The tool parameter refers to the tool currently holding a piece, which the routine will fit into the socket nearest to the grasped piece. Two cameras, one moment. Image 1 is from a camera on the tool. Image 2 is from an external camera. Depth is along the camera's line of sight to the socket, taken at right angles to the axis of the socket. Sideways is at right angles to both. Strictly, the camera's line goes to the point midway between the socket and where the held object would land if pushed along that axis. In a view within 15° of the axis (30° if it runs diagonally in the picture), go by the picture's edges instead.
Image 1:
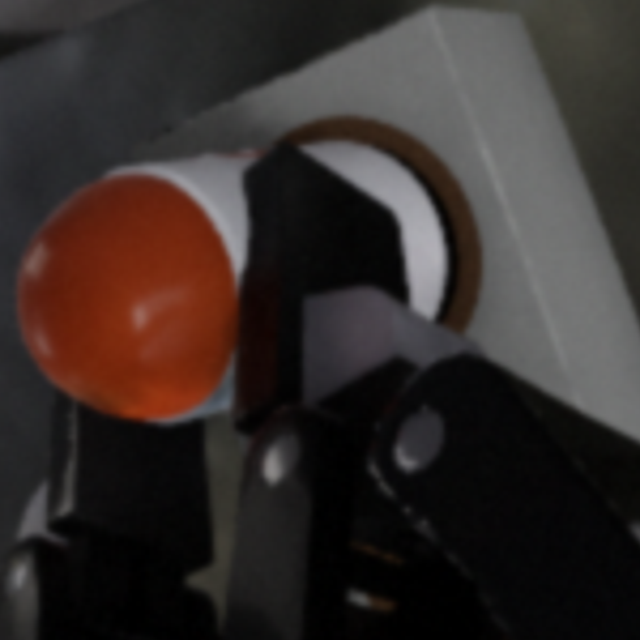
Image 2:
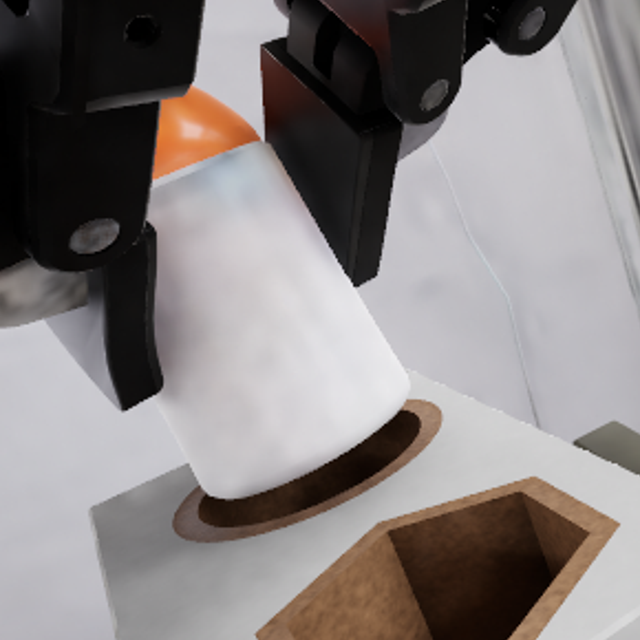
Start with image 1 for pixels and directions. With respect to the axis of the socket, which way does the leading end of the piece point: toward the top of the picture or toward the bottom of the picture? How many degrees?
5° down
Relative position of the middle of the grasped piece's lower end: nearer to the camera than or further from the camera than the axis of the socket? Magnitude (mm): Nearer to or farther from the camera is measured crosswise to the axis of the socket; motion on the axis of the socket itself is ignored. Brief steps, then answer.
Image 1: leading end at (349, 256), socket at (348, 256)
Image 2: leading end at (316, 441), socket at (312, 462)
Let g be the gap along the axis, d the offset away from image 1's camera, and s the offset downward in image 1
s ≈ -0.1 mm
In image 1 it looks -0.2 mm out along the axis: 0.46 g + 0.89 d = -0.2
In image 2 it looks 3.0 mm out along the axis: 0.94 g - 0.04 d - 0.33 s = 3.0
Solving: g = 3.1 mm, d = -1.8 mm
Final answer: 1.8 mm nearer
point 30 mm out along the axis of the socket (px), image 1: (249, 293)
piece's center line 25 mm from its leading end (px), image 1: (249, 276)
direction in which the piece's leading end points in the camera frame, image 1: [0.57, 0.05, 0.82]
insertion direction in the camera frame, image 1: [0.47, 0.00, 0.88]
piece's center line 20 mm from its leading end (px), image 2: (254, 334)
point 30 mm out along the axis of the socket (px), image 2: (238, 293)
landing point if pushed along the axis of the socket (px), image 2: (322, 457)
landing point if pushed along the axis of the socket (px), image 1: (357, 252)
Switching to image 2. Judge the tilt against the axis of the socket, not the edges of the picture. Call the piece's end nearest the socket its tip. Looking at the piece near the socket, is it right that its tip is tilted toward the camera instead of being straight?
Yes
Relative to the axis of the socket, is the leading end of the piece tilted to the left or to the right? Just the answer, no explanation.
right
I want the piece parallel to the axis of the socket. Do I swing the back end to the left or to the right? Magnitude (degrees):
6° right
